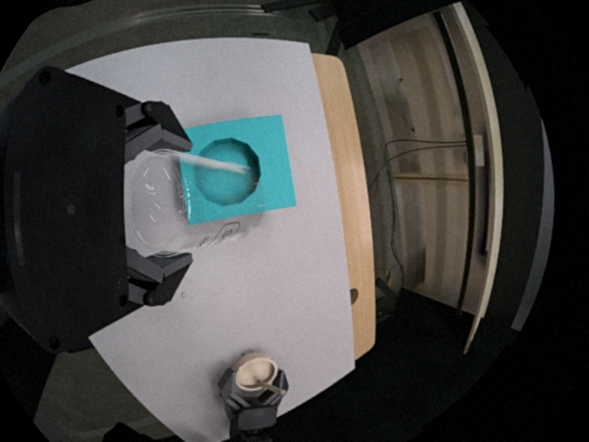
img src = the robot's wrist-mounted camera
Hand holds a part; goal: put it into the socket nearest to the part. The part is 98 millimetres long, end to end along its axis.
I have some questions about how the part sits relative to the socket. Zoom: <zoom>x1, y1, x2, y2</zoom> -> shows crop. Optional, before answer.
<zoom>110, 70, 380, 340</zoom>
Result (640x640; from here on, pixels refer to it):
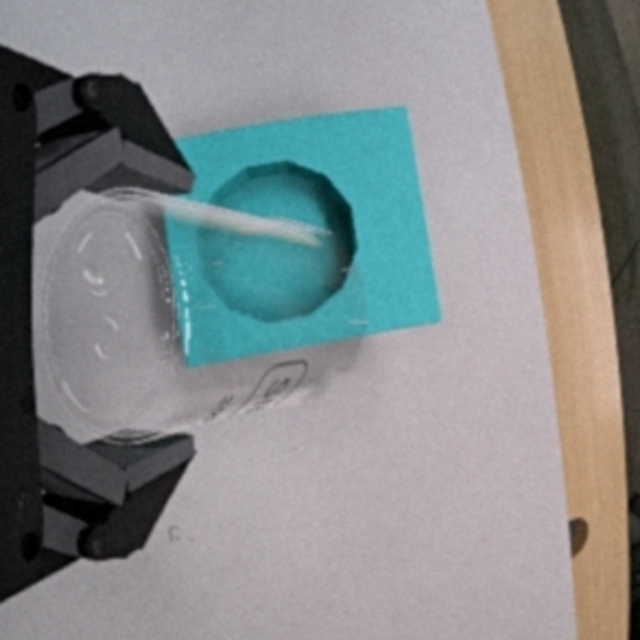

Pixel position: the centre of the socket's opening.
[275, 239]

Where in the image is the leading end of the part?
[286, 313]

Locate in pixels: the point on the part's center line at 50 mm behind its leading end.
[207, 314]

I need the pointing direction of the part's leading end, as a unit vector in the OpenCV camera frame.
[0.30, -0.08, 0.95]

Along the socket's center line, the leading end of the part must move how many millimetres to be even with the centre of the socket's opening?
Can't tell exactly when looking along the axis: roughly 5 to 32 mm. A side view would settle it.

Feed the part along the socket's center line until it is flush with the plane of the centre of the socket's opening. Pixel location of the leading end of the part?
[289, 314]

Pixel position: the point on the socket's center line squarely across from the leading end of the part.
[272, 230]

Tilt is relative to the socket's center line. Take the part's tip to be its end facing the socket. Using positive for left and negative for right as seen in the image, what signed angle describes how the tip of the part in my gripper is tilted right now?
-31°

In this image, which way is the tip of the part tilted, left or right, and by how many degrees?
Right, 31 degrees

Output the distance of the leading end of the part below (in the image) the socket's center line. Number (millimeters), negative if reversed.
34.8
